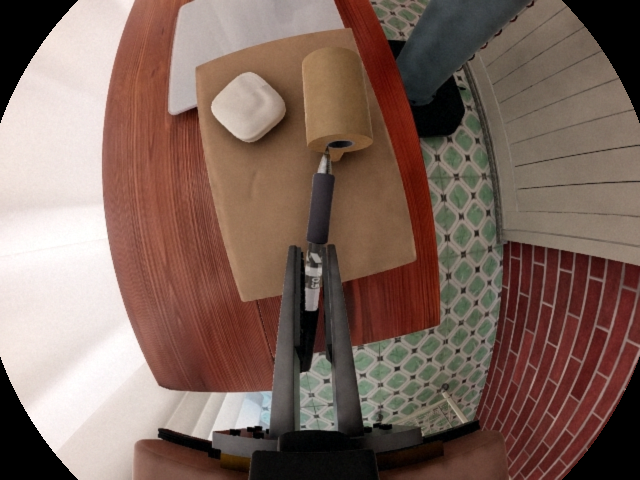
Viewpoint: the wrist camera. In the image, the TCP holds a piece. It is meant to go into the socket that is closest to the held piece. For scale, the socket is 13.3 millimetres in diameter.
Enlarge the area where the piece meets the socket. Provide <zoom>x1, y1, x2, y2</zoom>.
<zoom>280, 130, 380, 230</zoom>
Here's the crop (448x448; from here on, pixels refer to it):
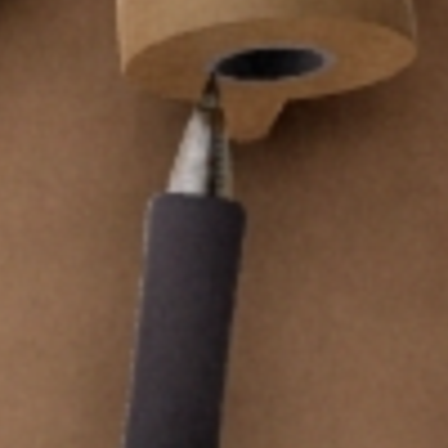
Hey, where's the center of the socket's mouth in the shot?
(270, 64)
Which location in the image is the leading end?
(213, 70)
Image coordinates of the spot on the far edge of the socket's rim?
(270, 79)
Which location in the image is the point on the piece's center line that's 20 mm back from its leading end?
(195, 231)
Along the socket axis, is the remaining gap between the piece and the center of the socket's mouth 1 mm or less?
Yes
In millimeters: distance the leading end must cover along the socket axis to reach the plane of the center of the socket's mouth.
1 mm
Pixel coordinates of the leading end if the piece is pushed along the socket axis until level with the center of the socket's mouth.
(213, 65)
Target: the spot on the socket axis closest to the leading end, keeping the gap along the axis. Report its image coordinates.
(270, 69)
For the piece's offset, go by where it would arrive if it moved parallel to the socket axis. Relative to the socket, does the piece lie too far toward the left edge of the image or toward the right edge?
It lies too far toward the left edge.
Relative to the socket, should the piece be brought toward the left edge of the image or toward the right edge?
It should be brought toward the right edge.
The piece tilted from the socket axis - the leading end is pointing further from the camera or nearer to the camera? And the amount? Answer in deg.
3.5° nearer
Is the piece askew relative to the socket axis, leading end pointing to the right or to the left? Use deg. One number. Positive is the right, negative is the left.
+10.8
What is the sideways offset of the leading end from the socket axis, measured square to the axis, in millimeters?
7
